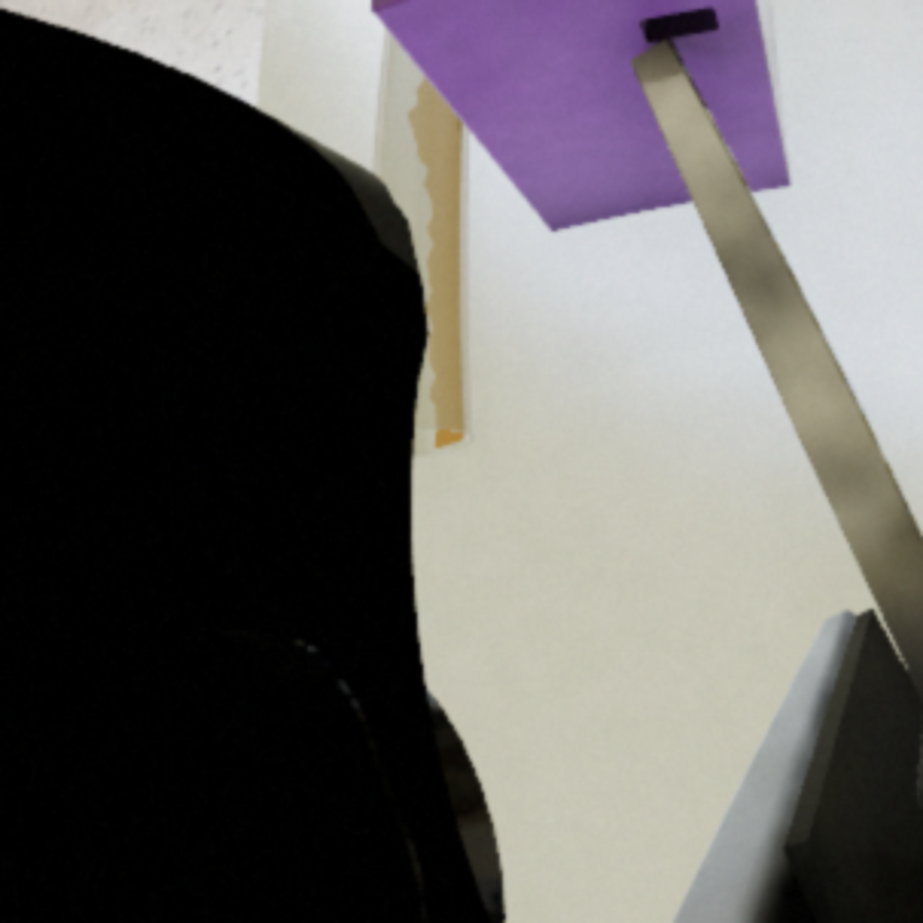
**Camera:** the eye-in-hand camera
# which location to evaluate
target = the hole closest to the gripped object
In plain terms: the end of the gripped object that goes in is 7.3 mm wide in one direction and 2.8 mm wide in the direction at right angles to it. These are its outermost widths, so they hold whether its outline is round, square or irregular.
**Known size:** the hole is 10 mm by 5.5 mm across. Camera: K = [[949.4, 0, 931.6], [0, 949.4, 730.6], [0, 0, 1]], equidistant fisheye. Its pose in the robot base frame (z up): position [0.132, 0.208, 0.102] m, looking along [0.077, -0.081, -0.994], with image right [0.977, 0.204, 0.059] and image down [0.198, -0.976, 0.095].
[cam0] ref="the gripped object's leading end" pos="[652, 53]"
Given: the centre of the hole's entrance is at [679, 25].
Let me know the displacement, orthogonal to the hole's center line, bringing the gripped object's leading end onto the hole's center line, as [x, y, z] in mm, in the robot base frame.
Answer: [4.0, 1.4, 2.5]
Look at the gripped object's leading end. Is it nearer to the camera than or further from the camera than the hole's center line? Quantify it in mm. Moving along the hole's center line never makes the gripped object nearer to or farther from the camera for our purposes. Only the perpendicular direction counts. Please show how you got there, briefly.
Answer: Leading end at [652, 53], hole at [679, 25]
Gap along the axis ≈ 2.2 mm
Pushed straight in, it lands at [651, 41]
Its miss has a component of 13.2 px further from the camera
Scale that way ≈ 4.22 px/mm
Offset = 13.2 / 4.22 = 3.1 mm
=> further, 3.1 mm
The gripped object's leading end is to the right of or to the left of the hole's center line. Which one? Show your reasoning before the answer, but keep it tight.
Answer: Leading end at [652, 53], hole at [679, 25]
Gap along the axis ≈ 2.2 mm
Pushed straight in, it lands at [651, 41]
Its miss has a component of 28.6 px to the left
Scale that way ≈ 7.51 px/mm
Offset = 28.6 / 7.51 = 3.8 mm
=> left
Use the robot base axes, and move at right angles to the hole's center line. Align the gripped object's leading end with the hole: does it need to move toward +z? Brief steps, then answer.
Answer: Move to the right ≈ 3.8 mm, along [0.93, 0.33, -0.16]
Move further from the camera ≈ -3.1 mm, along [-0.15, -0.05, -0.99]
z: 3.8 × -0.16 + -3.1 × -0.99 = 2.5 mm
=> yes
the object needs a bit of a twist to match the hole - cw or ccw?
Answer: cw
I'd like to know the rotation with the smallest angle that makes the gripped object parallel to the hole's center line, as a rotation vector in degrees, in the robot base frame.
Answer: [0, 0, -17]
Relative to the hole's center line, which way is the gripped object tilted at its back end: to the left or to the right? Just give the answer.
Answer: right
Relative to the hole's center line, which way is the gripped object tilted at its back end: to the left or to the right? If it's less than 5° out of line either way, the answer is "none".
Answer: right
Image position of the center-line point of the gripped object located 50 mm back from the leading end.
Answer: [795, 351]
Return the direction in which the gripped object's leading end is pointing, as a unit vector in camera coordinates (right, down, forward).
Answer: [-0.42, -0.90, -0.11]
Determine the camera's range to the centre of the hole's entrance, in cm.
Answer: 13.8 cm
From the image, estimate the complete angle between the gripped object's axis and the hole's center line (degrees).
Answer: 17°
